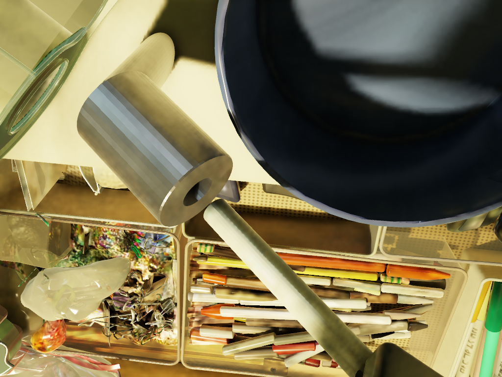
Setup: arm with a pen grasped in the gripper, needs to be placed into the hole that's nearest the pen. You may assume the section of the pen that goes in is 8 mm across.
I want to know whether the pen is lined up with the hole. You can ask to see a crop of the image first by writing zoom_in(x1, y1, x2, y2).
zoom_in(160, 150, 280, 270)
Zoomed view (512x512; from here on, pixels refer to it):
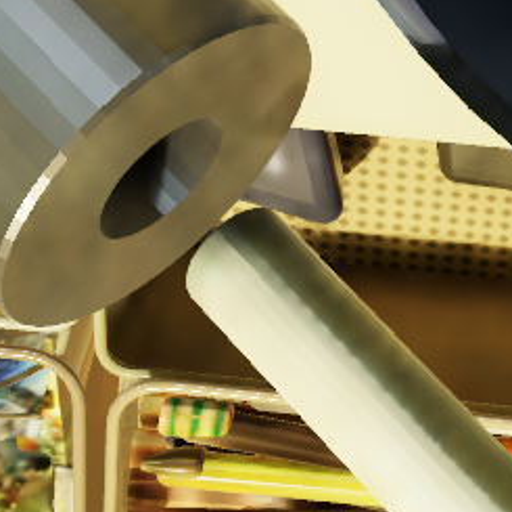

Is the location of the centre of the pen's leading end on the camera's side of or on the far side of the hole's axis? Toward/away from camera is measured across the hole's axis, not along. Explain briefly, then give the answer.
Leading end at [230, 250], hole at [161, 179]
Gap along the axis ≈ 5.8 mm
Pushed straight in, it lands at [173, 192]
Its miss has a component of 18.1 px away from the camera
Scale that way ≈ 5.55 px/mm
Offset = 18.1 / 5.55 = 3.3 mm
=> far side

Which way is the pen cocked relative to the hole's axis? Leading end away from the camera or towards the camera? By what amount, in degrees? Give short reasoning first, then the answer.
If it were straight, the pen would be seen about 70° from end-on
It's seen about 61° from end-on
Its tail end leans 70 - 61 = 9° towards the camera, so its leading end points away from the camera
=> away, 9 degrees
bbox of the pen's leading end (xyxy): [182, 203, 277, 296]
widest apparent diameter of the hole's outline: 161 px
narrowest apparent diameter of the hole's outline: 60 px
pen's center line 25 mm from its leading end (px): [473, 507]
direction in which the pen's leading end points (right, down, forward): [-0.63, -0.62, 0.46]
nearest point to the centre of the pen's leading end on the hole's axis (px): [219, 237]
